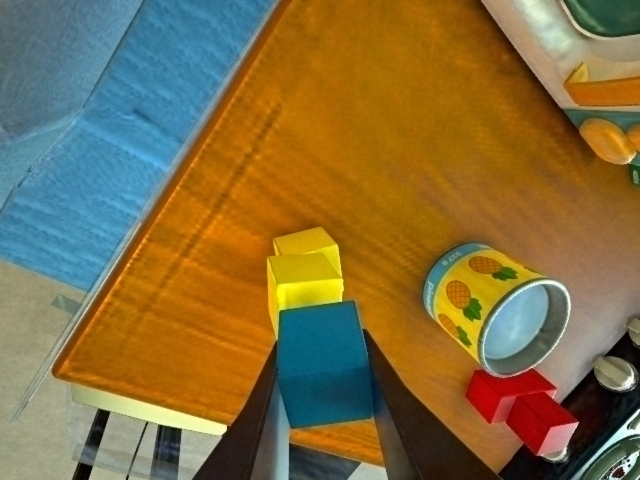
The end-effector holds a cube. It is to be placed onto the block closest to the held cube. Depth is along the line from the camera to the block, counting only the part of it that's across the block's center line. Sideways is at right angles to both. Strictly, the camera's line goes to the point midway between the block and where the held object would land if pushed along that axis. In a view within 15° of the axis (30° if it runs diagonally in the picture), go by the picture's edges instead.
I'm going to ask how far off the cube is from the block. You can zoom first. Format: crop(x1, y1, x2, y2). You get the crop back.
crop(270, 260, 450, 440)
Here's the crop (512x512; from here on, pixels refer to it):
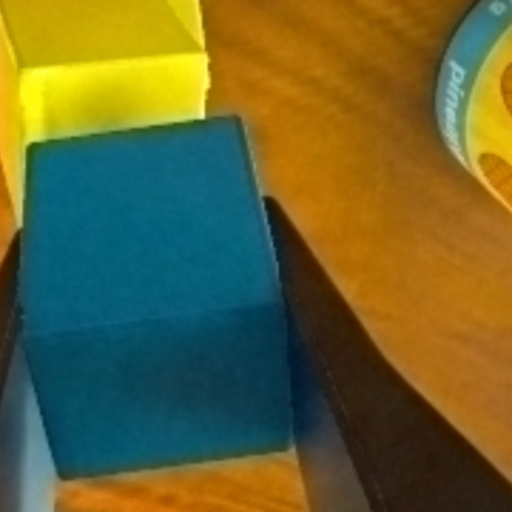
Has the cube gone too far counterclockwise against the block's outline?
Yes
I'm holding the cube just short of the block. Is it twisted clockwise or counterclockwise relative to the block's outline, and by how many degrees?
Counterclockwise, 10 degrees.
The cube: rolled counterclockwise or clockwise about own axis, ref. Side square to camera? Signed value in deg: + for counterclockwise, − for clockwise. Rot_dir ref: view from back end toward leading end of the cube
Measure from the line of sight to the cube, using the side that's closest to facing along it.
3
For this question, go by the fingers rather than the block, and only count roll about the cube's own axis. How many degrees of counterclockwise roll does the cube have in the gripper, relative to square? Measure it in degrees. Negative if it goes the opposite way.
1
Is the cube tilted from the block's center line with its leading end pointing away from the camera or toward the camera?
Toward
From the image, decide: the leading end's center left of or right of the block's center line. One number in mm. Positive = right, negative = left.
1
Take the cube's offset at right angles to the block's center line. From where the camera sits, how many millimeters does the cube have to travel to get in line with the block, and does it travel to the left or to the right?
1 mm, to the left
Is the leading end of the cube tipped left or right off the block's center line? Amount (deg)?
15° right
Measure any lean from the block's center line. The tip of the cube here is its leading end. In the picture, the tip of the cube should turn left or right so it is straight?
left
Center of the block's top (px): x=115, y=150
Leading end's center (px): x=146, y=203
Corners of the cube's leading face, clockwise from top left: x=24, y=140, x=242, y=109, x=255, y=259, x=61, y=286
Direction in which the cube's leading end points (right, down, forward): [-0.07, -0.53, 0.84]
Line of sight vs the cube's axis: 48°
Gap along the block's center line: 14 mm
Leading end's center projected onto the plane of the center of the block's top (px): x=120, y=148
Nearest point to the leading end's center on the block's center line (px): x=141, y=205
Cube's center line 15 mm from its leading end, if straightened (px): x=181, y=275
